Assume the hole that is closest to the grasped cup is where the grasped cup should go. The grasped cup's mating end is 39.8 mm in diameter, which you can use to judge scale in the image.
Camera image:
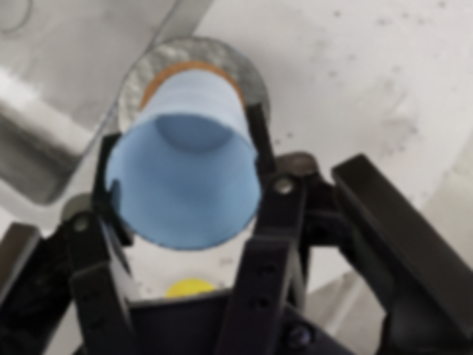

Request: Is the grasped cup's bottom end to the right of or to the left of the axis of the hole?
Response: right
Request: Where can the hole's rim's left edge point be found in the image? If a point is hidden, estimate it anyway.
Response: [148, 113]
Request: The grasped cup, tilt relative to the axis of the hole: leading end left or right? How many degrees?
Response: 0.0°
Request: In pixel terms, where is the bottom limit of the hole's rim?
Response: [192, 157]
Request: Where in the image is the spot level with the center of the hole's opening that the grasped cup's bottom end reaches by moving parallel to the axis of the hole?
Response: [198, 108]
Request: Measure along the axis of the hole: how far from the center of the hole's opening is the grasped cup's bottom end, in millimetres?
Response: Unclear from nearly end-on: roughly 7 to 32 mm. A side view would help.
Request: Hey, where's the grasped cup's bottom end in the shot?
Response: [196, 112]
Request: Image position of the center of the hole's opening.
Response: [192, 113]
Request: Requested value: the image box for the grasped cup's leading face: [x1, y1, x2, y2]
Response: [151, 68, 241, 153]
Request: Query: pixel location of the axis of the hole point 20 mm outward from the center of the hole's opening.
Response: [189, 118]
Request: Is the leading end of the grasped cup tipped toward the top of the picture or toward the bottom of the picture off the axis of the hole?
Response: up
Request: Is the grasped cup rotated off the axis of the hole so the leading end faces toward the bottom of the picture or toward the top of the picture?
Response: up
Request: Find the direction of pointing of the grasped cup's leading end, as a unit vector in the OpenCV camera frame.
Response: [0.05, -0.23, 0.97]
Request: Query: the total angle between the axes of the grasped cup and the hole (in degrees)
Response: 14.4
